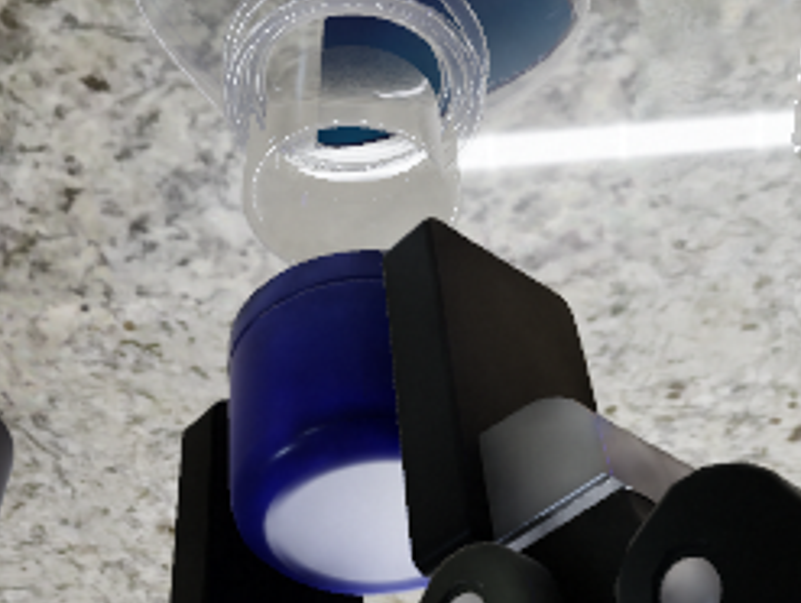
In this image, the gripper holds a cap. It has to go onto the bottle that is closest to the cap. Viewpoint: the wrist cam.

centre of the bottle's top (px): (350, 201)
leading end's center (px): (361, 344)
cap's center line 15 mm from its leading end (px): (373, 454)
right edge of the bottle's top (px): (463, 203)
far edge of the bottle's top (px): (350, 280)
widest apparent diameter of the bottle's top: 221 px
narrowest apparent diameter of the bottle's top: 167 px
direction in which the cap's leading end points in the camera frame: [-0.01, -0.58, 0.82]
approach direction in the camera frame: [0.08, -0.57, 0.82]
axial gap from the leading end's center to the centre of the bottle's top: 8 mm
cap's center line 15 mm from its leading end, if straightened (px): (360, 453)
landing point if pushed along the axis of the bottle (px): (361, 292)
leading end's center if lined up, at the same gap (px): (350, 251)
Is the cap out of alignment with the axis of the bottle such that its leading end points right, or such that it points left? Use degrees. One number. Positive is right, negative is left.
-5.0
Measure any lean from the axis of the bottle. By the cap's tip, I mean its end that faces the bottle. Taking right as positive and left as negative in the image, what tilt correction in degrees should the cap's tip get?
5.0°
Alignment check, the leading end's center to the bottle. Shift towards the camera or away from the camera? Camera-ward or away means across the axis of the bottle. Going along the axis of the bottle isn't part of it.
towards
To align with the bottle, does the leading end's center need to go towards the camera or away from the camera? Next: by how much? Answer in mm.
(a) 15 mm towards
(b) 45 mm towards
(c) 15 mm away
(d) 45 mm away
a
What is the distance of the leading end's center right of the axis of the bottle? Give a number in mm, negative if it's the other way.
1
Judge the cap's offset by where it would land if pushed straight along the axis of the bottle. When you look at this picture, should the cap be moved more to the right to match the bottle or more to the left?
left
